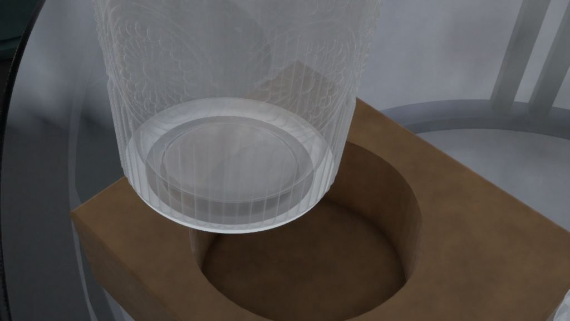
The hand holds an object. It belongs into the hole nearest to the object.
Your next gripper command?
Swing the object's back end 5° left and 9° to the near side, pivoting on its lower end. Move the object 24 mm right and 18 mm to the near side. Then slide it straight in.
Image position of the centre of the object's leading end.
[230, 165]
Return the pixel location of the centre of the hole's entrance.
[306, 218]
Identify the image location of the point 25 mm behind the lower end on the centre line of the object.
[233, 101]
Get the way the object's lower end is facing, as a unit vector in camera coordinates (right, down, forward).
[-0.09, 0.77, 0.63]
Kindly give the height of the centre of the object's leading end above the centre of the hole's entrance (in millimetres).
5
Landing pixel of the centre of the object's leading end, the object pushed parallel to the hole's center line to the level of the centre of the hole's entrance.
[231, 175]
